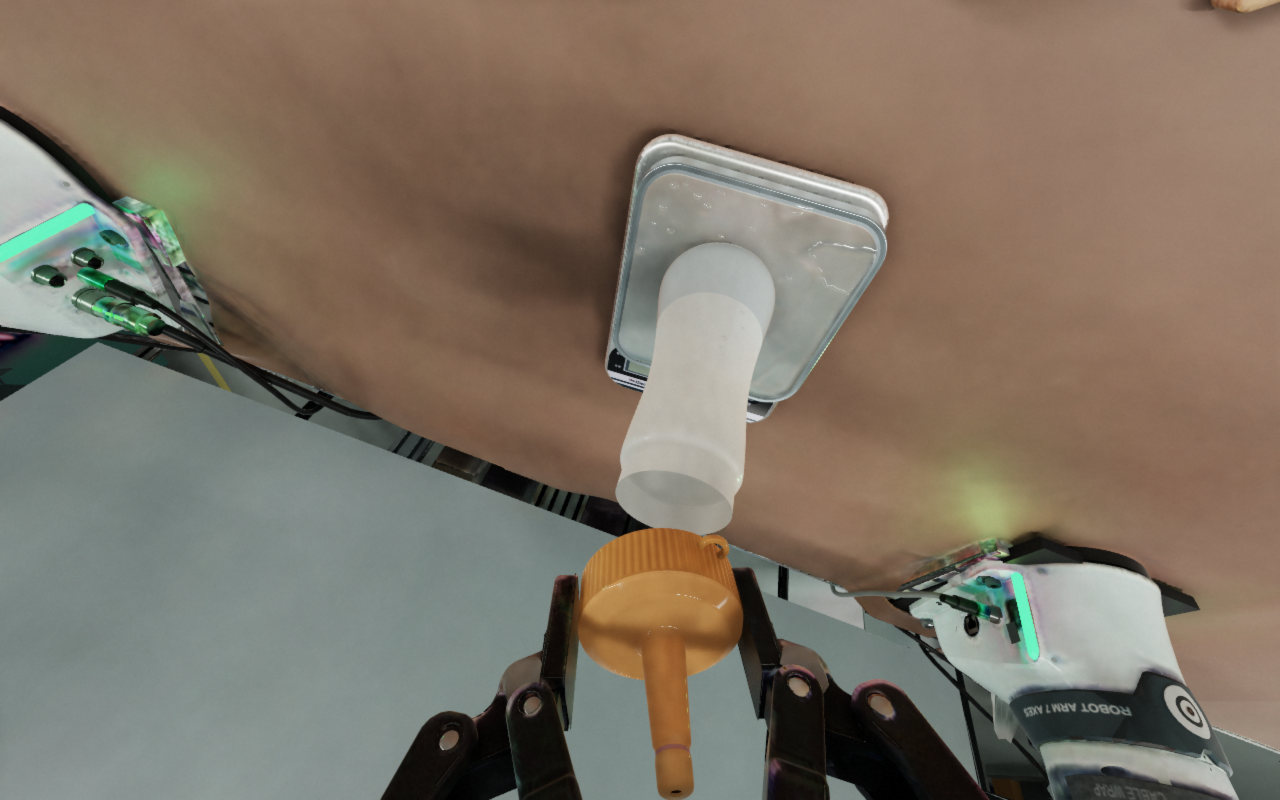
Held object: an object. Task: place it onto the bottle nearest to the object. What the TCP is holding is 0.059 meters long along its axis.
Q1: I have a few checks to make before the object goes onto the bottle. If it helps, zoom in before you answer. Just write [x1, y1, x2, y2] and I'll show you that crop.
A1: [450, 170, 1080, 800]
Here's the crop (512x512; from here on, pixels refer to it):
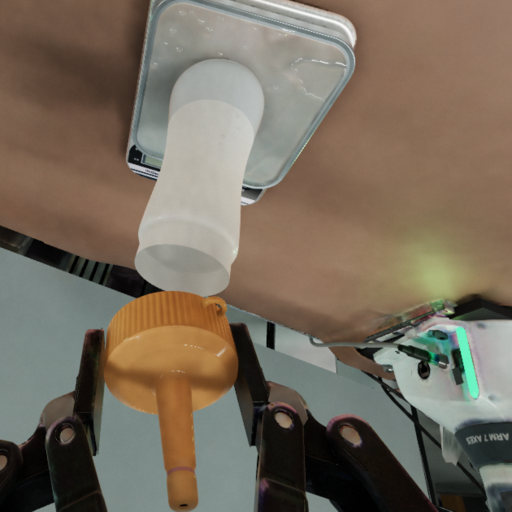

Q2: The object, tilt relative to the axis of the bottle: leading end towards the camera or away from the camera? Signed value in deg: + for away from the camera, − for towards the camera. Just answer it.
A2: 22

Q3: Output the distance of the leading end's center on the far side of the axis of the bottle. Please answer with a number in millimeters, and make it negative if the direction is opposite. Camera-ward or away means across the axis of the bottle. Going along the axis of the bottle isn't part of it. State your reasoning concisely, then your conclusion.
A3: Leading end at [168, 336], bottle at [185, 250]
Gap along the axis ≈ 45.4 mm
Pushed straight on, it lands at [187, 249]
Its miss has a component of 0.5 px towards the camera
Scale that way ≈ 1.07 px/mm
Offset = 0.5 / 1.07 = 0.5 mm
Final answer: -0.5

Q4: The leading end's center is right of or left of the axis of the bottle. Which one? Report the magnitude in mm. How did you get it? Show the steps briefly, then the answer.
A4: Leading end at [168, 336], bottle at [185, 250]
Gap along the axis ≈ 45.4 mm
Pushed straight on, it lands at [187, 249]
Its miss has a component of 1.9 px right
Scale that way ≈ 1.95 px/mm
Offset = 1.9 / 1.95 = 1.0 mm
Final answer: Right, 1.0 mm
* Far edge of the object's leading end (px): [165, 376]
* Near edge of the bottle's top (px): [191, 221]
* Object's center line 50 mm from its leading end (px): [180, 470]
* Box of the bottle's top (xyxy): [138, 219, 234, 275]
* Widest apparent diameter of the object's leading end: 123 px
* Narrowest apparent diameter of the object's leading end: 86 px
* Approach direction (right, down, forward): [0.24, -0.72, 0.66]
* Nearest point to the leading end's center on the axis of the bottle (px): [166, 336]
